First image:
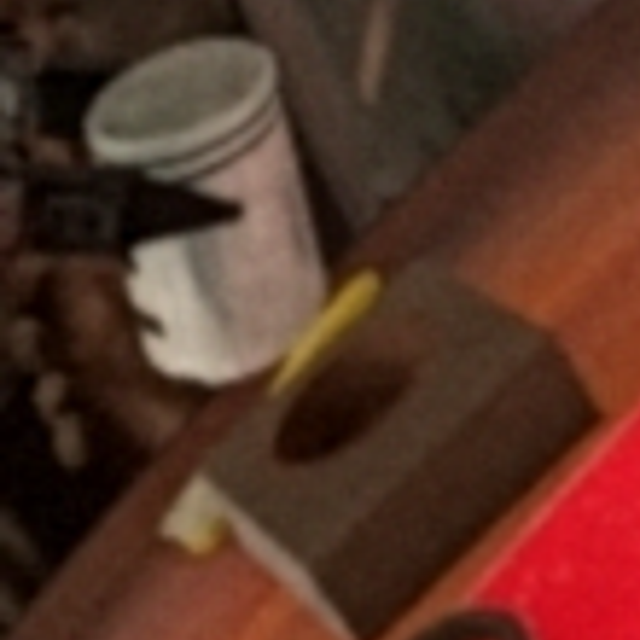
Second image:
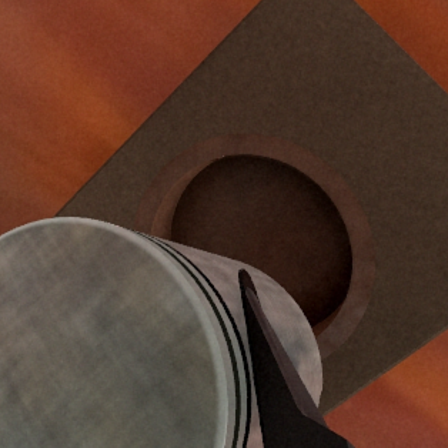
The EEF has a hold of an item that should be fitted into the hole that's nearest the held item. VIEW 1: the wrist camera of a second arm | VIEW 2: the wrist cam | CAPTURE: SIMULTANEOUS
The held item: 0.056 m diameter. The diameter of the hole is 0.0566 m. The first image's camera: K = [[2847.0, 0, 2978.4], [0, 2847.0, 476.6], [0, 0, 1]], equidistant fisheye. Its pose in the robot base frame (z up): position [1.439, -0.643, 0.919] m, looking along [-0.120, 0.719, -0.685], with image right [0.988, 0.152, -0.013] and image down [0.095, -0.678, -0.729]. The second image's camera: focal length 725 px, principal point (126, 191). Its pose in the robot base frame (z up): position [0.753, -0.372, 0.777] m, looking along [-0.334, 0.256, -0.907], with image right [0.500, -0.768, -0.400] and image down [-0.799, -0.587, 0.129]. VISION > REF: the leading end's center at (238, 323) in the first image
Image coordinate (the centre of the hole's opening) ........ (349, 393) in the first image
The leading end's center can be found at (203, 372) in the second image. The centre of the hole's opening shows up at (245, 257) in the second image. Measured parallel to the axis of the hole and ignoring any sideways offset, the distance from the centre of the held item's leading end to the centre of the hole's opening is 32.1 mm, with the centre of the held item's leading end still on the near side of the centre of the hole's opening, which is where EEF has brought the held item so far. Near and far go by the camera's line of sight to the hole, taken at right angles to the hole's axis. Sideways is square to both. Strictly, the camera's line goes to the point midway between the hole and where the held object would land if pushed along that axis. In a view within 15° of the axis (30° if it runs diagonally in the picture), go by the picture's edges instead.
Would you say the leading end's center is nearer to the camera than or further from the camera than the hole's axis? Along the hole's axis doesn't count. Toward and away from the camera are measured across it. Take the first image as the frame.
Further
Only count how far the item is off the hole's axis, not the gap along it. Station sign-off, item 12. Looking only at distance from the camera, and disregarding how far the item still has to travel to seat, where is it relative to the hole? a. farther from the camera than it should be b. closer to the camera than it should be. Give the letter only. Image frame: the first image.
a
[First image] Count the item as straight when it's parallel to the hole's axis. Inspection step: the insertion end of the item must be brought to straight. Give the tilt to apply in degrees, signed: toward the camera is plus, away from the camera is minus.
8°
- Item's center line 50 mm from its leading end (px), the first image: (195, 157)
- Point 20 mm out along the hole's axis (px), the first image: (313, 336)
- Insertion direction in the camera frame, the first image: [0.01, 0.73, 0.68]
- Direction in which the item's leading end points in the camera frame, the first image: [-0.23, 0.81, 0.53]
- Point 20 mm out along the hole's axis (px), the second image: (225, 274)
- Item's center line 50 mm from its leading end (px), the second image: (109, 386)
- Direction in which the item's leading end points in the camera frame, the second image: [0.43, 0.17, 0.89]
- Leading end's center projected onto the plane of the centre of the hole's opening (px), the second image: (238, 331)
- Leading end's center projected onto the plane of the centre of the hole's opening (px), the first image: (295, 414)
